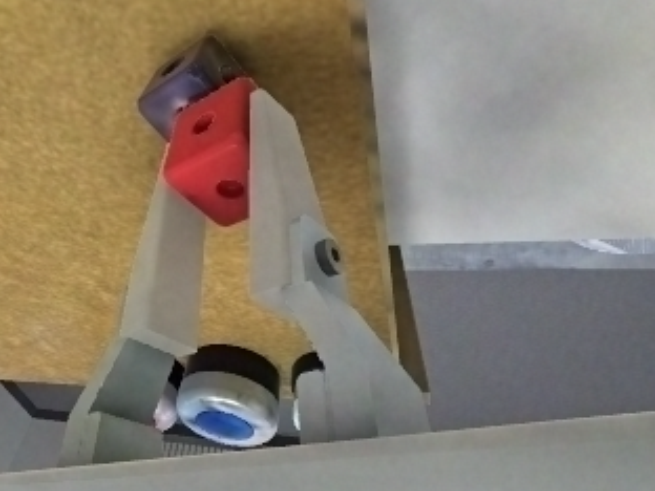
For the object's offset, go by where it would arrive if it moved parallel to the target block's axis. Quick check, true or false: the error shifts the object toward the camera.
True
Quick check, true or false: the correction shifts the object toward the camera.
False
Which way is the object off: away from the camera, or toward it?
toward
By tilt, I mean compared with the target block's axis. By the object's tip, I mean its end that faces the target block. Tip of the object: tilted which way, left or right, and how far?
6.8° to the left
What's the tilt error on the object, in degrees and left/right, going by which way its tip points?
6.8° left
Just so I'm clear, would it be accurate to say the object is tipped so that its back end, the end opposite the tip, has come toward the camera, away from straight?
No
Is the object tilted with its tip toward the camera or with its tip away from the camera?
It's tilted 5.0° with its tip toward the camera.
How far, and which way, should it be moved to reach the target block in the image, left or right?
18 mm left
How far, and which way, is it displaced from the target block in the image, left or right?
18 mm right
